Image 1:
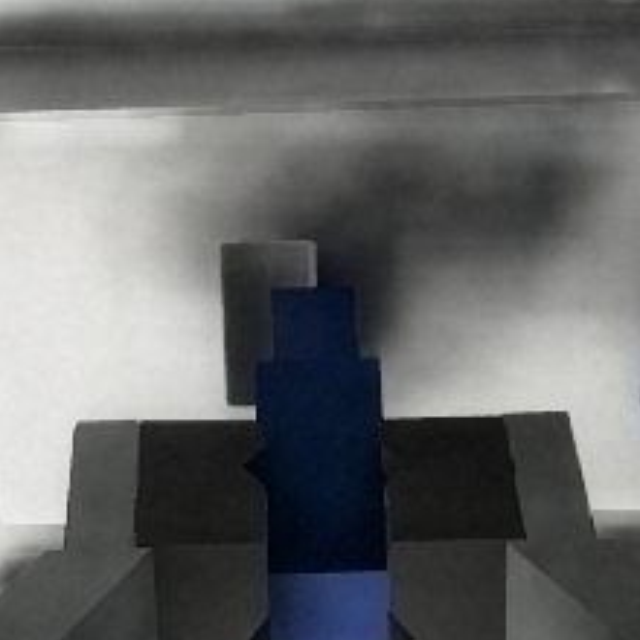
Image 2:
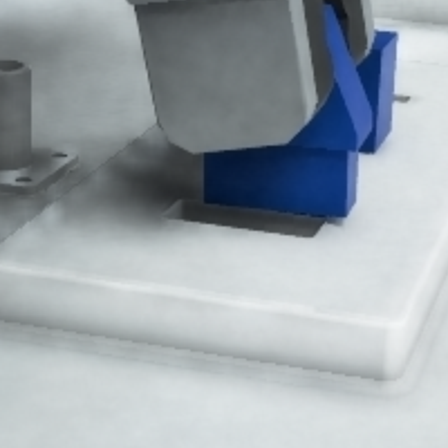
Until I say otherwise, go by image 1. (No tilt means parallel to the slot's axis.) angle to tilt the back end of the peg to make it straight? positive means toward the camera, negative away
-2°
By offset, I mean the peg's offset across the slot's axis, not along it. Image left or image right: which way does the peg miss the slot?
Image right
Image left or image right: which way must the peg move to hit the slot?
Image left
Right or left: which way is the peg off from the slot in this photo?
It's off to the right.
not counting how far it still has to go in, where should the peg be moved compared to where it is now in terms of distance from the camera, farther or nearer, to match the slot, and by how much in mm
nearer, 3.7 mm
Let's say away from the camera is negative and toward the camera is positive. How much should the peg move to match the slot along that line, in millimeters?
+3.7 mm
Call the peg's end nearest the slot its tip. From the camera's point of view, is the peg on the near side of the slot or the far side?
The far side.
